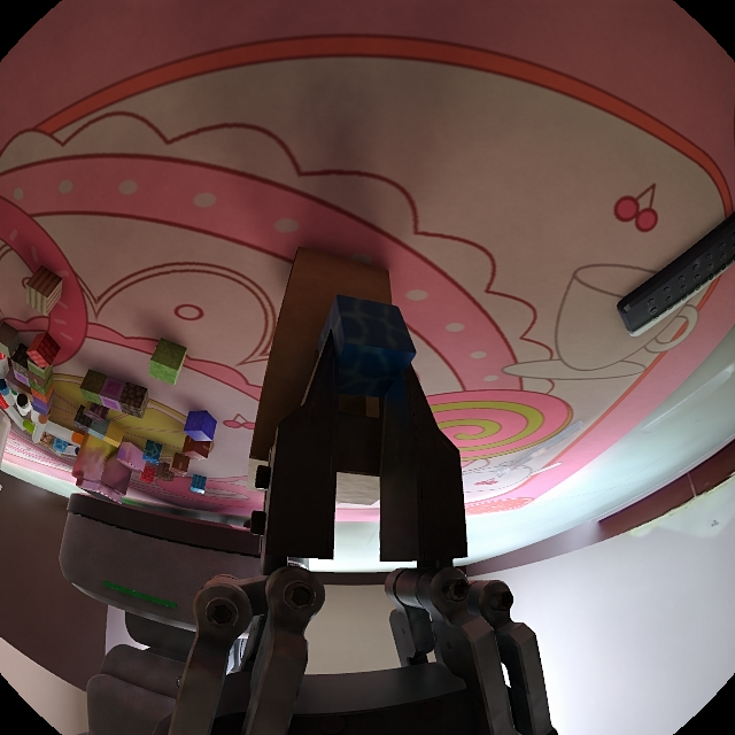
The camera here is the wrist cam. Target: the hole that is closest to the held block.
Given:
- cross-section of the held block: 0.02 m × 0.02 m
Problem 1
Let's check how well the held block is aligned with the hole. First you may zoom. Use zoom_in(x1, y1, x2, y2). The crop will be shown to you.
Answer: zoom_in(260, 270, 430, 440)
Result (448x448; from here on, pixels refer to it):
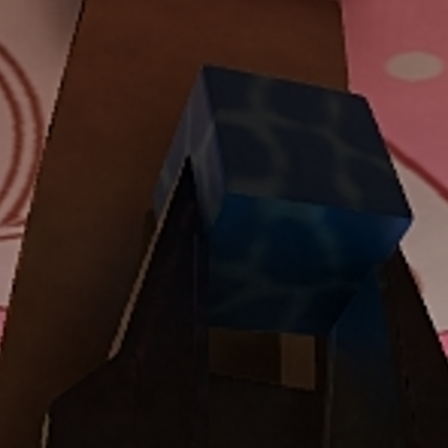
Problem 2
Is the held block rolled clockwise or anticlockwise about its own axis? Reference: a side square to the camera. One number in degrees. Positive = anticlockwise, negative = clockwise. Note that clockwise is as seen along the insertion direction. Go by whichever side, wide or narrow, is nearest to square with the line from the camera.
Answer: 28
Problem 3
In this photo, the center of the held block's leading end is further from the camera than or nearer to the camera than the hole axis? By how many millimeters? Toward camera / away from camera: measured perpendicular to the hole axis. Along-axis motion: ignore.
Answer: 0 mm
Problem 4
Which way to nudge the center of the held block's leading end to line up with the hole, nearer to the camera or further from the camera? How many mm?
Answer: 0 mm
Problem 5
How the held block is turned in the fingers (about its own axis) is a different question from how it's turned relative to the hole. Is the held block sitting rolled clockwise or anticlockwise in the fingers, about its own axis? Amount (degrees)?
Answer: 8° anticlockwise
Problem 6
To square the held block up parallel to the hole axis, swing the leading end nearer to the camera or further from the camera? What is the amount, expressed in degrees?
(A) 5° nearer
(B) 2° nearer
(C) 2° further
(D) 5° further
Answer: D
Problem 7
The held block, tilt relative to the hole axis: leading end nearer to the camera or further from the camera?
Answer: Nearer
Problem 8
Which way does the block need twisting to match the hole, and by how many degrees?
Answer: Clockwise, 9°
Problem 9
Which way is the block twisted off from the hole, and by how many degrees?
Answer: Counterclockwise, 9°
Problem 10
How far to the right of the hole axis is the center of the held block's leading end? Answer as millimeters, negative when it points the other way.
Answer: 0
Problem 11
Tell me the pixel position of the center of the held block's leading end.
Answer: (241, 265)
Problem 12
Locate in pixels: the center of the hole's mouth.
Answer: (227, 296)
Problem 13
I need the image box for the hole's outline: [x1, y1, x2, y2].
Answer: [128, 207, 316, 390]
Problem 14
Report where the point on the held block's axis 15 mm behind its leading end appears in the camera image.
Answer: (288, 171)
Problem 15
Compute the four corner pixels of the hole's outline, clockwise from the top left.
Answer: (145, 207), (310, 244), (316, 390), (128, 357)
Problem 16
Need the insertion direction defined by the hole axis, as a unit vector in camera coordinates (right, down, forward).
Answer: [-0.34, 0.59, 0.73]
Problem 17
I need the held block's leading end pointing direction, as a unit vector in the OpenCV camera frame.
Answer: [-0.36, 0.65, 0.67]
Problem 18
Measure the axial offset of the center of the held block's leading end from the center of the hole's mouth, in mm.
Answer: 6
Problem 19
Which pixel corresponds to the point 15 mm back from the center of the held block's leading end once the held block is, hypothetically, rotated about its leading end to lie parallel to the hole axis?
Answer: (285, 179)
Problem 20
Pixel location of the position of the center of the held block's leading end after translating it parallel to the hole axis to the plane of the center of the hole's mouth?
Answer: (226, 294)
